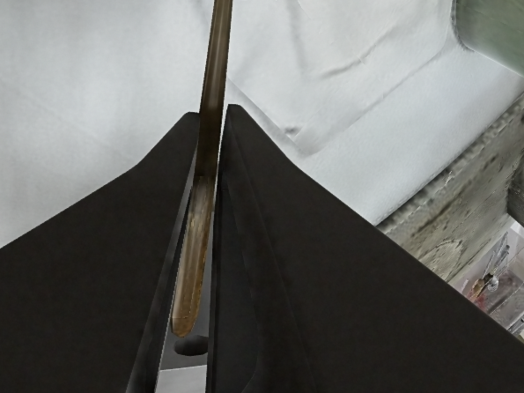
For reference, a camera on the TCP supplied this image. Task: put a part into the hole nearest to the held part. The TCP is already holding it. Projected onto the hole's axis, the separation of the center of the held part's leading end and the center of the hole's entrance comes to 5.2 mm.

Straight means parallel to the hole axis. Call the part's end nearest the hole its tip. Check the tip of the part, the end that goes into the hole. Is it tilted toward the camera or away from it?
Toward the camera
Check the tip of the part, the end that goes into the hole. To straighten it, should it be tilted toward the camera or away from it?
Away from it
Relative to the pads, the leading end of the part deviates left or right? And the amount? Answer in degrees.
0°
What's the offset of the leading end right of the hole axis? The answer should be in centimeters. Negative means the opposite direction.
-0.4
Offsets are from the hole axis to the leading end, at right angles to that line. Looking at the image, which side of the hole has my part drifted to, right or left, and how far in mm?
Left, 4 mm
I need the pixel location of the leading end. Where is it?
(180, 335)
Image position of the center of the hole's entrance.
(194, 345)
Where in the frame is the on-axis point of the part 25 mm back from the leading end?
(189, 277)
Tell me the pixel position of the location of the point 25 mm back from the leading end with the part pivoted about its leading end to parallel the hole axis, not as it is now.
(189, 287)
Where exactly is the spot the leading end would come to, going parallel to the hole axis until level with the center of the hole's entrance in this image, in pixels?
(179, 343)
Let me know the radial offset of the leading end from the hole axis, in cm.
0.4
